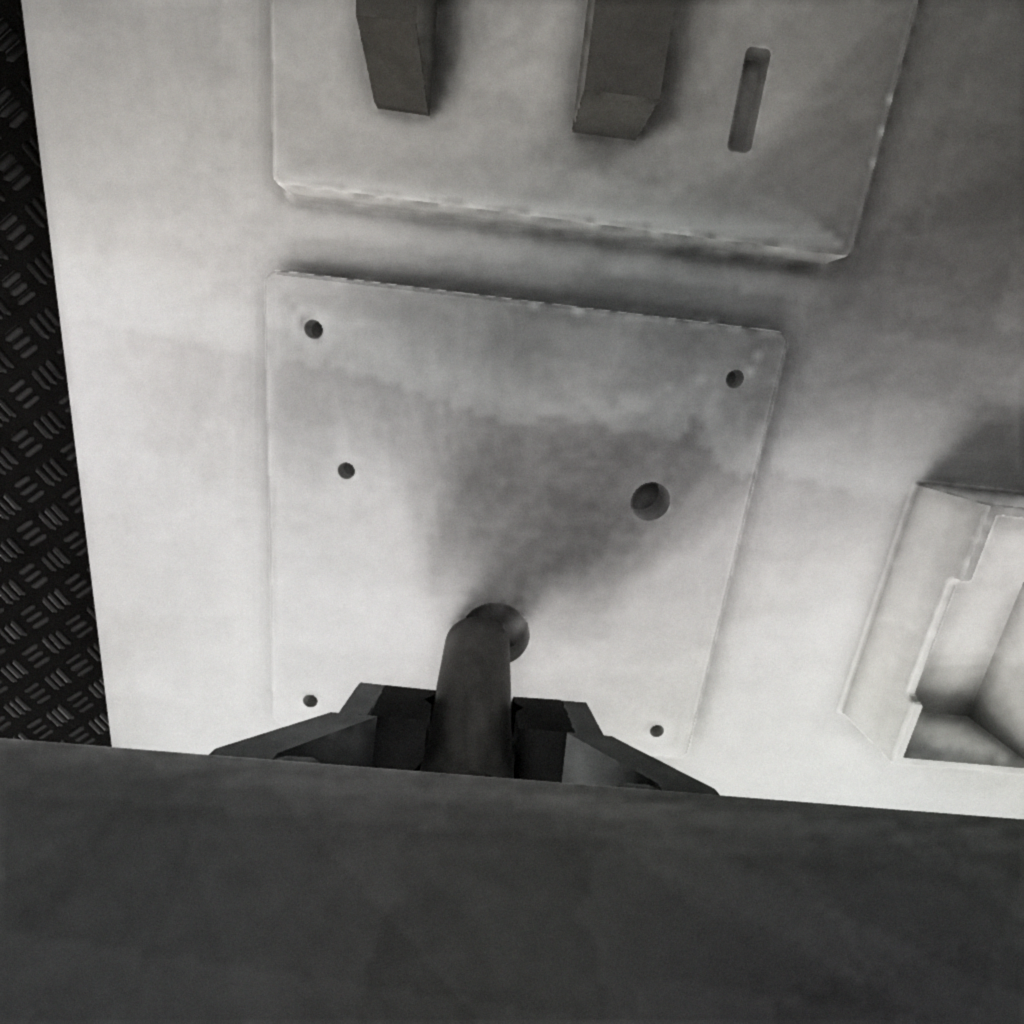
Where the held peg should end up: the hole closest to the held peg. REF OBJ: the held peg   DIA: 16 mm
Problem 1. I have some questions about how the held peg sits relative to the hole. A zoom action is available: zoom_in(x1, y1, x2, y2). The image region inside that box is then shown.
zoom_in(360, 580, 620, 840)
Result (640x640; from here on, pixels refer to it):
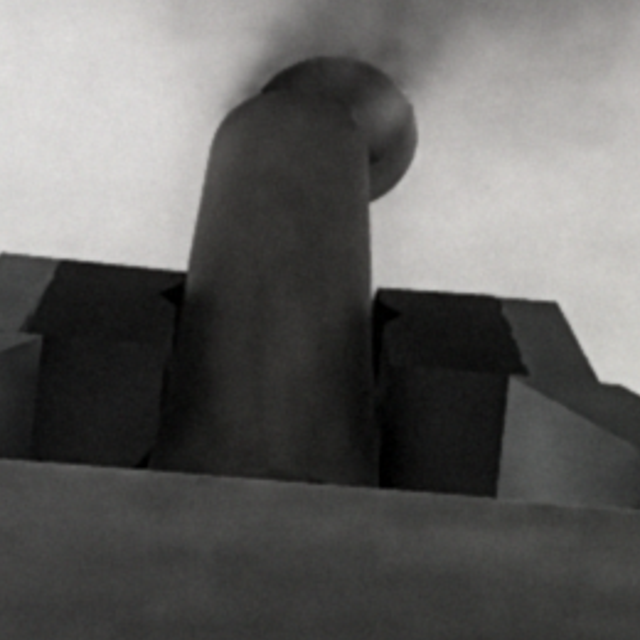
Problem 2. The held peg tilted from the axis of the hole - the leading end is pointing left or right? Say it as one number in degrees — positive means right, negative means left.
-0.6
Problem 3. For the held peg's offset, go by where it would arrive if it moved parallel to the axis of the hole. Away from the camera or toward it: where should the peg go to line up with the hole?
Toward it
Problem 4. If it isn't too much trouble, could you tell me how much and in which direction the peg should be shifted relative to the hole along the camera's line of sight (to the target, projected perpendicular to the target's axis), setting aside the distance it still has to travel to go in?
3 mm toward the camera
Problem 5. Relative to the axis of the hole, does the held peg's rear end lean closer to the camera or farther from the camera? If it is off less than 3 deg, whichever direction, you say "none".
none
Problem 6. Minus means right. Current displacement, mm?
4 mm
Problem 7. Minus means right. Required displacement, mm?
-4 mm
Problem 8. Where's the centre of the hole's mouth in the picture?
(332, 135)
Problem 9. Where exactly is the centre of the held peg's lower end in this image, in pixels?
(288, 158)
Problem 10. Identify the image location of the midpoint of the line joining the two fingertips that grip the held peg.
(271, 362)
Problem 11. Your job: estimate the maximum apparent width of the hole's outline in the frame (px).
170 px
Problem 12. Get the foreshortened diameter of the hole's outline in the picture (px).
152 px
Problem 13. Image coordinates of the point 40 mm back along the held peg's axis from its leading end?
(264, 464)
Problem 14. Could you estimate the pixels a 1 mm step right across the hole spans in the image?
9.9
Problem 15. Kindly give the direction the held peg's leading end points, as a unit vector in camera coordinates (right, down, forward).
[-0.02, -0.29, 0.96]
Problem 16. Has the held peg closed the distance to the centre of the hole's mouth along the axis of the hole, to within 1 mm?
Yes
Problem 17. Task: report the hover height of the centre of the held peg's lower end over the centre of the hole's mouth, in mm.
1 mm
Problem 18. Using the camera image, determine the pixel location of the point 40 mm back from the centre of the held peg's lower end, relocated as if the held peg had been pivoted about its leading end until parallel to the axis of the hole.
(259, 456)
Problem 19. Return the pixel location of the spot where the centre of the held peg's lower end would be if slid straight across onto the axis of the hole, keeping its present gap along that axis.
(332, 138)
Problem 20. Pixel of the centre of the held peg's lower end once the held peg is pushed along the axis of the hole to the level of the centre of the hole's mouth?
(289, 155)
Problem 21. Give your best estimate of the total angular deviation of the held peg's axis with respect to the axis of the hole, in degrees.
1.2 deg
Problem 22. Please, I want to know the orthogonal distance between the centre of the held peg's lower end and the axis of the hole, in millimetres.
5 mm
